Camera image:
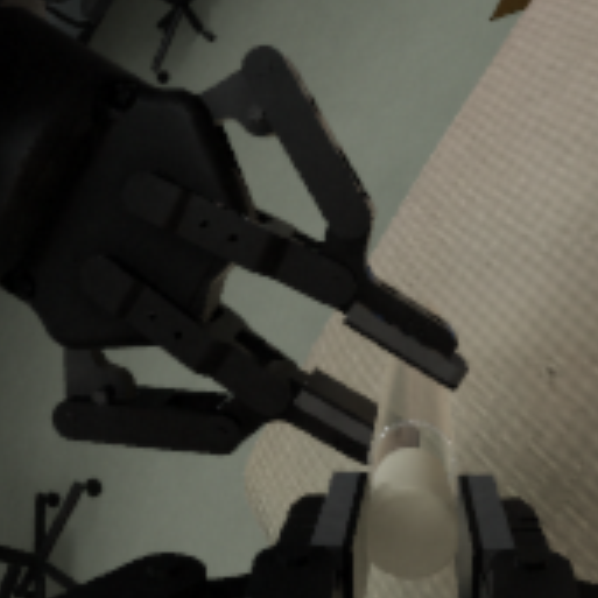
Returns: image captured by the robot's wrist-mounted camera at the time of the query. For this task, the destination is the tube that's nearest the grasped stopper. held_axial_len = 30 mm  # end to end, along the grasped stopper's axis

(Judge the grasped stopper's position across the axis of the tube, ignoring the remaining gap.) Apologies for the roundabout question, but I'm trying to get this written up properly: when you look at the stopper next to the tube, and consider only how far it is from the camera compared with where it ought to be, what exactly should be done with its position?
Move it closer to the camera
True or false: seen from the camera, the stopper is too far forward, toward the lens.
False
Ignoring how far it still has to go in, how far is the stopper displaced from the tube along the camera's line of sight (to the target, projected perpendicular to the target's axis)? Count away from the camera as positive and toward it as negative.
+2 mm
